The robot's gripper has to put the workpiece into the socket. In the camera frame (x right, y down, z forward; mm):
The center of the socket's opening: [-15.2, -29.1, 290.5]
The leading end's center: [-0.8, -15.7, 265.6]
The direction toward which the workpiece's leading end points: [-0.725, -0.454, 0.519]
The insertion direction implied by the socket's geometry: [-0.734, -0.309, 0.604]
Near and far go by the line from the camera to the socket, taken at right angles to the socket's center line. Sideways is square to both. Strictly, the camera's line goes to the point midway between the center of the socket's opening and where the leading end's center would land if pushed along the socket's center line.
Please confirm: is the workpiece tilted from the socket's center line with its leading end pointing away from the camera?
no
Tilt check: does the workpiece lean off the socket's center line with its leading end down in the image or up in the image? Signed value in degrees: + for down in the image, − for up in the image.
-8
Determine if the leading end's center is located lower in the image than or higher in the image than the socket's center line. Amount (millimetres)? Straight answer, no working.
lower, 6.1 mm
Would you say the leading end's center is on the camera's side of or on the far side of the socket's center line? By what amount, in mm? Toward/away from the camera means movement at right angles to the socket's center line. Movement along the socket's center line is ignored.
camera's side, 9.3 mm
